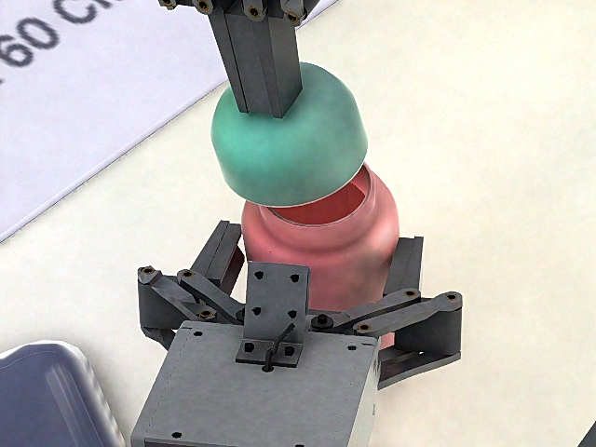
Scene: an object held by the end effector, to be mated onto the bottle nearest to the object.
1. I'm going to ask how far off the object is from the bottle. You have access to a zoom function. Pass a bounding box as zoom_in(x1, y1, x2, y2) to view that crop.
zoom_in(160, 40, 440, 320)
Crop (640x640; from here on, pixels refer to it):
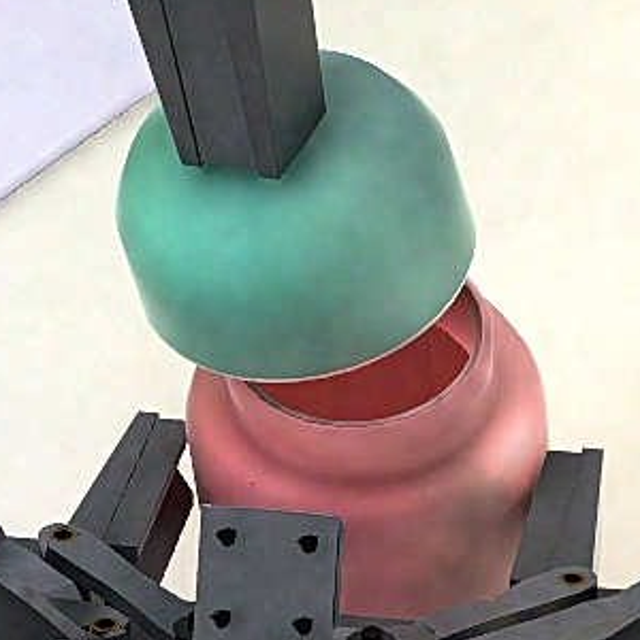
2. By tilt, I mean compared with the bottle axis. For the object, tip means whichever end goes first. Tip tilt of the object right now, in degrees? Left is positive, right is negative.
-8°
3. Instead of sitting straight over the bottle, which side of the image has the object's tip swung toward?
Right
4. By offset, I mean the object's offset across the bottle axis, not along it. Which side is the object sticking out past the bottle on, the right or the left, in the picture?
left
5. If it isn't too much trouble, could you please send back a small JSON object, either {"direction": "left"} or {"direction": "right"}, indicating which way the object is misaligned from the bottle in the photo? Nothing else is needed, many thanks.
{"direction": "left"}
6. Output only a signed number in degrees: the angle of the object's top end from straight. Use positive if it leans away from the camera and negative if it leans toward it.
5
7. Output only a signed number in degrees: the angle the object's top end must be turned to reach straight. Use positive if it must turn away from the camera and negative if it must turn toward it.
-5
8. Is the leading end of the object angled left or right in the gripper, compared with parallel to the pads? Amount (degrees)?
0°
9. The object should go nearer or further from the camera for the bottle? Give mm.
Nearer, 14.7 mm.
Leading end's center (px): [308, 263]
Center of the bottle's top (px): [355, 330]
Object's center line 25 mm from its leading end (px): [281, 180]
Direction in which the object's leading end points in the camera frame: [0.23, 0.67, 0.70]
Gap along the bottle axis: 6.2 mm
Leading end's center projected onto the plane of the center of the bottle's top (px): [311, 282]
